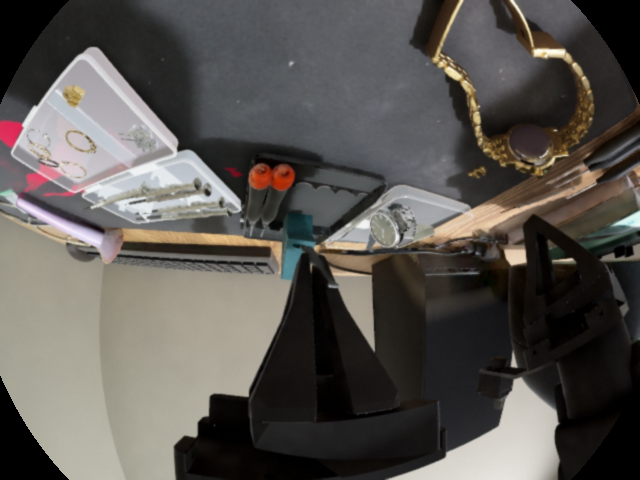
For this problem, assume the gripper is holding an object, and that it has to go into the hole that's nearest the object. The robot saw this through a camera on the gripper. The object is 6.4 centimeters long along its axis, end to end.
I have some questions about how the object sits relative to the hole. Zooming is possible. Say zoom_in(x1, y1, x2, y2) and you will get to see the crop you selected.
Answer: zoom_in(260, 190, 360, 290)
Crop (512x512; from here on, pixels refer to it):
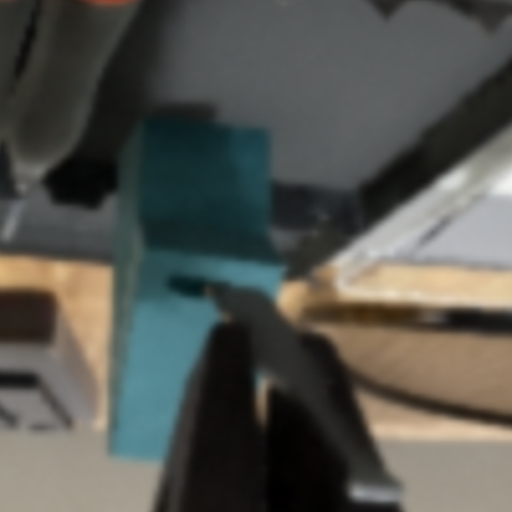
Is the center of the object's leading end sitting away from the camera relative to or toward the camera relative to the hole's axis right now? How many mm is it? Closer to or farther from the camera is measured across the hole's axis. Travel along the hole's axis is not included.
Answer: toward, 4 mm
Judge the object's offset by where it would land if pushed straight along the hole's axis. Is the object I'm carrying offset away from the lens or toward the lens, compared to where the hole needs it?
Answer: It's offset toward the lens.
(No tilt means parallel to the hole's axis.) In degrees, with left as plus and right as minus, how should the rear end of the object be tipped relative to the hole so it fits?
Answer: +3.5°
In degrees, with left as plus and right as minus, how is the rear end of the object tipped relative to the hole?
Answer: -3.5°
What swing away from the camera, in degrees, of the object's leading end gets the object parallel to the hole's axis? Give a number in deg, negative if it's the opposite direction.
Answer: -5.2
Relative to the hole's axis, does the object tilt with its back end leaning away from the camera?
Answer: no
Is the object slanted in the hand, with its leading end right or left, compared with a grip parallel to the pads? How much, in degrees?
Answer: right, 0.1 deg
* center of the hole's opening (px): [197, 288]
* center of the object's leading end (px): [234, 290]
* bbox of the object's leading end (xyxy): [205, 281, 263, 299]
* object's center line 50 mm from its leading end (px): [331, 428]
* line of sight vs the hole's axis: 19.3 deg
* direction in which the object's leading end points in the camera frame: [-0.21, -0.19, 0.96]
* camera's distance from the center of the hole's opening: 15.9 cm
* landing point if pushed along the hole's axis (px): [220, 253]
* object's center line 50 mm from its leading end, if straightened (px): [310, 489]
